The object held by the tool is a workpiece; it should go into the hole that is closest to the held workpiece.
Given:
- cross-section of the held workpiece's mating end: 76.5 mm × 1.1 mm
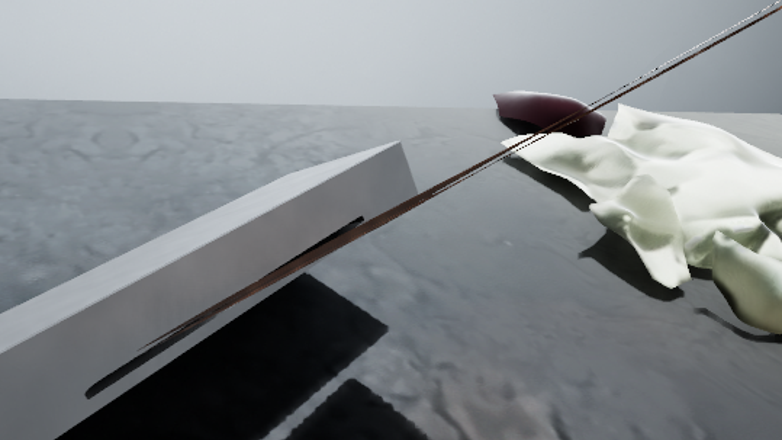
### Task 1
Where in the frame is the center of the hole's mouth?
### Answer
(253, 287)
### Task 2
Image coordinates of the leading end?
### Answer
(284, 275)
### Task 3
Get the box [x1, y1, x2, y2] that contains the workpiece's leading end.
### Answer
[126, 222, 382, 362]
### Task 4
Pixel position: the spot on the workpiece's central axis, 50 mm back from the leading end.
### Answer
(511, 150)
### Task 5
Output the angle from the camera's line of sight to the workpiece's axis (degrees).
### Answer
47°
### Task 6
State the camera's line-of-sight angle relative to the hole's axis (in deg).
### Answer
41°
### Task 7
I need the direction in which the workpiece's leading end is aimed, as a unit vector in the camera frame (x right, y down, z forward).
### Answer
[-0.67, 0.37, 0.64]
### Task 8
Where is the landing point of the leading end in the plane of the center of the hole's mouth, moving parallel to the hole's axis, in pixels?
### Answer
(262, 279)
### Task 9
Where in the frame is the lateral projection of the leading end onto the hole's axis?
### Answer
(276, 284)
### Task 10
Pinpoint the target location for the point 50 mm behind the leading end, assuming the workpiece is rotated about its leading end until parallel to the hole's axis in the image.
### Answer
(533, 236)
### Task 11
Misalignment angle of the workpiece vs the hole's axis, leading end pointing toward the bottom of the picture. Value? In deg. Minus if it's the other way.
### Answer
14
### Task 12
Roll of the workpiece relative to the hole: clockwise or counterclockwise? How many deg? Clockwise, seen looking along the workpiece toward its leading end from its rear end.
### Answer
Clockwise, 5°
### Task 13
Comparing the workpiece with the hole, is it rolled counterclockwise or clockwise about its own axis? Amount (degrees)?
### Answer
Clockwise, 5°
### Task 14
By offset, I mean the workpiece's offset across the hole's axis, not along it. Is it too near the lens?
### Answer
No
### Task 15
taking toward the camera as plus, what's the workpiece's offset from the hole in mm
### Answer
-2 mm
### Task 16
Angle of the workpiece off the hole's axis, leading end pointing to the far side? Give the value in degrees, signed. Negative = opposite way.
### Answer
-1
